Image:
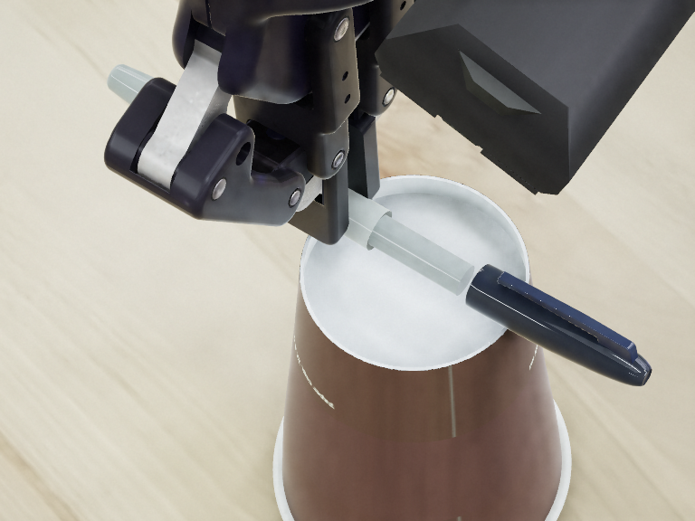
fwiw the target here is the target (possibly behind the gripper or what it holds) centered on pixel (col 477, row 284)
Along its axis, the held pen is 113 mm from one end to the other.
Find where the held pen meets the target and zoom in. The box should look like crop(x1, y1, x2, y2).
crop(360, 180, 500, 320)
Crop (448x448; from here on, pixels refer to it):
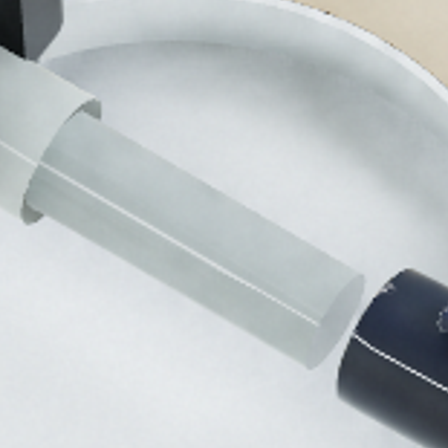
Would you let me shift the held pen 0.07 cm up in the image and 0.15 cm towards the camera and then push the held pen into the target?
Not yet. That move goes the wrong way. Swing the held pen's tail end 3 degrees away from the camera, pivoting on its leading end. Move the held pen 0.07 cm up in the image and 0.15 cm away from the camera. Then slide it straight in.
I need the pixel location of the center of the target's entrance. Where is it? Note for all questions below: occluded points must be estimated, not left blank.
x=374, y=334
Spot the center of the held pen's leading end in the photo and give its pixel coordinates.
x=335, y=322
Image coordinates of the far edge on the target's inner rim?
x=390, y=343
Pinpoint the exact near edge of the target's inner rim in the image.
x=358, y=325
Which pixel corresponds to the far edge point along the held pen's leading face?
x=347, y=328
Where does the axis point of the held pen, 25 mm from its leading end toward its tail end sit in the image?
x=78, y=171
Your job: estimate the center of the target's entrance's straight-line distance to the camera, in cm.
67.5 cm
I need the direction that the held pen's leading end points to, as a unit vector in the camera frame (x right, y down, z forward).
[0.83, 0.49, -0.28]
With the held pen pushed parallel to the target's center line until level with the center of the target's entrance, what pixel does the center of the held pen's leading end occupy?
x=366, y=339
